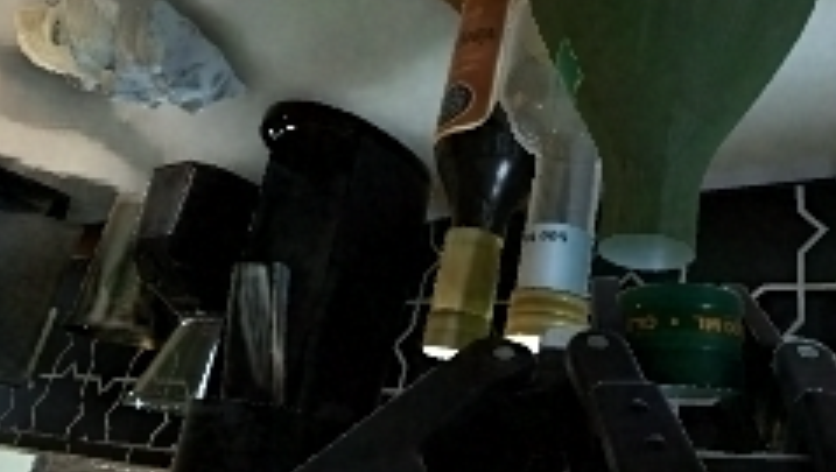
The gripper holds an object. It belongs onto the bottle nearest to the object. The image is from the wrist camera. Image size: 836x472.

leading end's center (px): [677, 297]
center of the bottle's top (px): [645, 253]
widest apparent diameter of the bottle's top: 99 px
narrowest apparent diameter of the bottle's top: 37 px
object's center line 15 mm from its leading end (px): [677, 358]
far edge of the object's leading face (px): [675, 310]
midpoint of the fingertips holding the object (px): [662, 312]
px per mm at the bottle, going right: 3.9
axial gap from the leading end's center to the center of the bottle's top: 12 mm
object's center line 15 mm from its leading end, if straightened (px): [673, 357]
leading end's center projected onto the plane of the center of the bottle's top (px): [681, 252]
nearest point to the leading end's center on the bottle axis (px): [641, 297]
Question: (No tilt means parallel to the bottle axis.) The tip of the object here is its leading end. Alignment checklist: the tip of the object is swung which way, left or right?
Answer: left
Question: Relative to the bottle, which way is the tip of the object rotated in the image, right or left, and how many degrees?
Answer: Left, 4 degrees
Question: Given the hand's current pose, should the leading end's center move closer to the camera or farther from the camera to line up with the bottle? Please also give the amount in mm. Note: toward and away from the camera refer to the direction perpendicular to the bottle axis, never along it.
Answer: Can't tell exactly from this view: somewhere between 7 mm closer and 4 mm farther. I'd look again from closer, or from another side.
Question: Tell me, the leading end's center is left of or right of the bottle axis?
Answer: right
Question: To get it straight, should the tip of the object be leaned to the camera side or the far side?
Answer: Lean it 4° to the far side.
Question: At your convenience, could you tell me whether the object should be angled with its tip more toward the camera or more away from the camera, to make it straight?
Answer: Away
